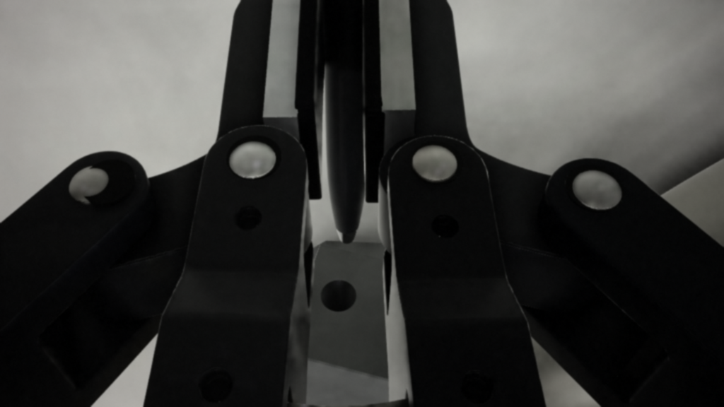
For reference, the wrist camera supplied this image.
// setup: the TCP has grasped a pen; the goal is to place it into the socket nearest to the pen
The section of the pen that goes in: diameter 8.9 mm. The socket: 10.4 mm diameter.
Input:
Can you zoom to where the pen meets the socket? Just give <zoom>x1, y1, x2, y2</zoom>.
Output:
<zoom>260, 157, 510, 407</zoom>
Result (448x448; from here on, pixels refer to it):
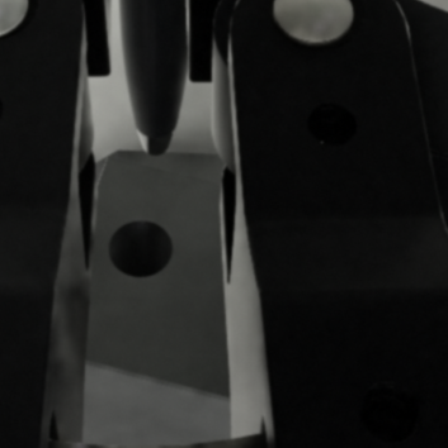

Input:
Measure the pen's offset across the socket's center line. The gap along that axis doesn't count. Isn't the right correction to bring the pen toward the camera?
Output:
No

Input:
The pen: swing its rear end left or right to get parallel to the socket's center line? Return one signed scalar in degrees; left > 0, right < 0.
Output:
1

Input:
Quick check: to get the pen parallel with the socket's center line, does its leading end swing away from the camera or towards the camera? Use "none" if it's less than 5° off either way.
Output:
none

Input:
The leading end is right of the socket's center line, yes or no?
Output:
yes

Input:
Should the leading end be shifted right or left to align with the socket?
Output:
left

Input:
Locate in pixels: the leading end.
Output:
[155, 146]

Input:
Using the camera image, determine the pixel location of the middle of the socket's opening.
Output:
[140, 248]

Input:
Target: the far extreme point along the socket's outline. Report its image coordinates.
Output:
[140, 220]

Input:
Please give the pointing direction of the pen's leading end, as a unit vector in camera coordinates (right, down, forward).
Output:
[-0.02, 0.58, 0.82]

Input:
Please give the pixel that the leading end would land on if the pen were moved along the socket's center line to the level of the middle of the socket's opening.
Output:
[156, 271]

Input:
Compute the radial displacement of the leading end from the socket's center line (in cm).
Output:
0.50

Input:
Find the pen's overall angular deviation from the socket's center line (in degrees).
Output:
2
